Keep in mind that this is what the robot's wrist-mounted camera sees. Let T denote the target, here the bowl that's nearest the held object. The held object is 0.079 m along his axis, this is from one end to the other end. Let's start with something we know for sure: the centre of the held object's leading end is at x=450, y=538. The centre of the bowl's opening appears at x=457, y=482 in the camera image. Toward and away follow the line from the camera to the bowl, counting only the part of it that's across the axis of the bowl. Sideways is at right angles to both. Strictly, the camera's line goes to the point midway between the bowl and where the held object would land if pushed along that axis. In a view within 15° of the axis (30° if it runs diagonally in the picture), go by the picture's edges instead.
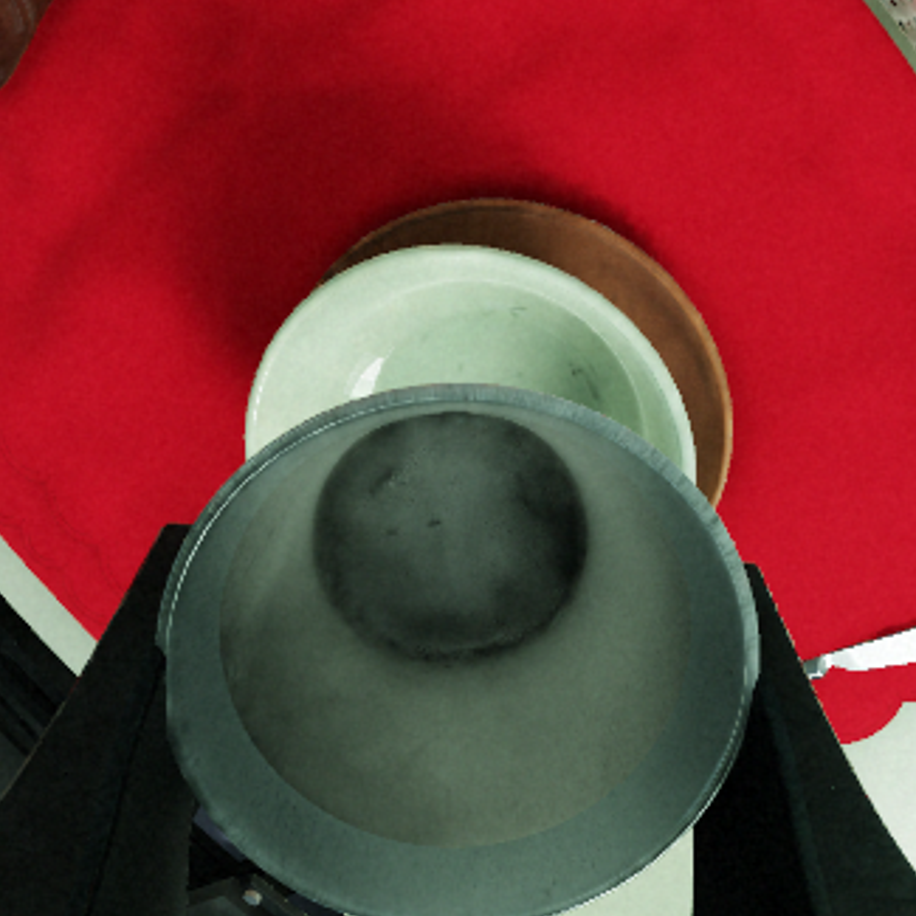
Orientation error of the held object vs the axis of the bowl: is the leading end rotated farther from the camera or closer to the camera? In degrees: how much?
Farther, 19°
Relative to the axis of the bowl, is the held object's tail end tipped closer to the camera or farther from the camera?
Closer
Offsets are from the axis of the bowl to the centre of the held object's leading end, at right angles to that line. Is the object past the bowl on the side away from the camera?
No
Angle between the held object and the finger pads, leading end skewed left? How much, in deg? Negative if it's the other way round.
0
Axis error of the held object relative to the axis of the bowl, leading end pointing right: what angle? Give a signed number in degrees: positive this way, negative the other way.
-7
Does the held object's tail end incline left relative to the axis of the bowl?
No
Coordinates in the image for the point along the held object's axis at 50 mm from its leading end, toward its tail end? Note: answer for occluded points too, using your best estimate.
x=455, y=621
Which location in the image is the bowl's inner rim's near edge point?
x=555, y=283
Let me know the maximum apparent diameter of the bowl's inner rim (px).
438 px
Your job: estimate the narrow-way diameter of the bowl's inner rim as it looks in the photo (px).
389 px
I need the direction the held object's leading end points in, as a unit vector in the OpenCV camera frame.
[-0.05, -0.22, 0.97]
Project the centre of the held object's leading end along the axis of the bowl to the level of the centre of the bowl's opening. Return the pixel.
x=487, y=457
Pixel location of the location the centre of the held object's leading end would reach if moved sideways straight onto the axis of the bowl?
x=414, y=566
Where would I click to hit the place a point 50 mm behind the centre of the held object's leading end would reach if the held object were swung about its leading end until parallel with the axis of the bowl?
x=383, y=682
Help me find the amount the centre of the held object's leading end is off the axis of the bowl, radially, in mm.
12 mm
